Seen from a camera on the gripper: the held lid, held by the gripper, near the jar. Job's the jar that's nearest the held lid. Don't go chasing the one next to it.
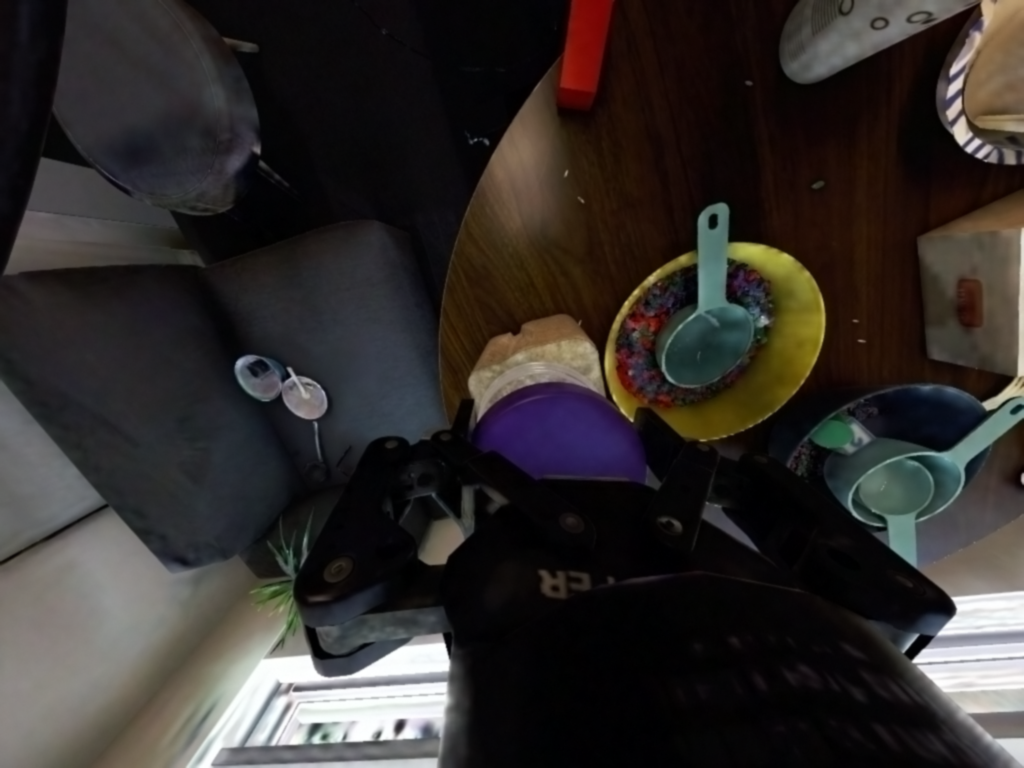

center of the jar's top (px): [542, 434]
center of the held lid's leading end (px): [551, 465]
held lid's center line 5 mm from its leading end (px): [552, 470]
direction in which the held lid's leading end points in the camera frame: [-0.02, -0.28, 0.96]
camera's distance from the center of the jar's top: 20.1 cm
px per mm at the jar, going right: 1.5
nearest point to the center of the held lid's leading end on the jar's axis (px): [544, 467]
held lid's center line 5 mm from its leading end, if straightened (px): [551, 471]
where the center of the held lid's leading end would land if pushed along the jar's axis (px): [547, 432]
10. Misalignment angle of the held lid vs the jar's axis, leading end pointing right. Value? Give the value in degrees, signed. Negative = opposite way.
-5
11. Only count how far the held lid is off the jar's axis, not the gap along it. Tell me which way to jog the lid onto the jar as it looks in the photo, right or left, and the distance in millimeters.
Left, 4 millimeters
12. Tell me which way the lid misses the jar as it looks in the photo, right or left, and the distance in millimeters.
Right, 4 millimeters
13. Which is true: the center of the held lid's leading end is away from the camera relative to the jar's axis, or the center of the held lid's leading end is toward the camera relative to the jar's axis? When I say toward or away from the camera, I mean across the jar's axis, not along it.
toward
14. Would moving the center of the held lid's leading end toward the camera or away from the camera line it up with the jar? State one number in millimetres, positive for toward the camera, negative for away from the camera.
-1
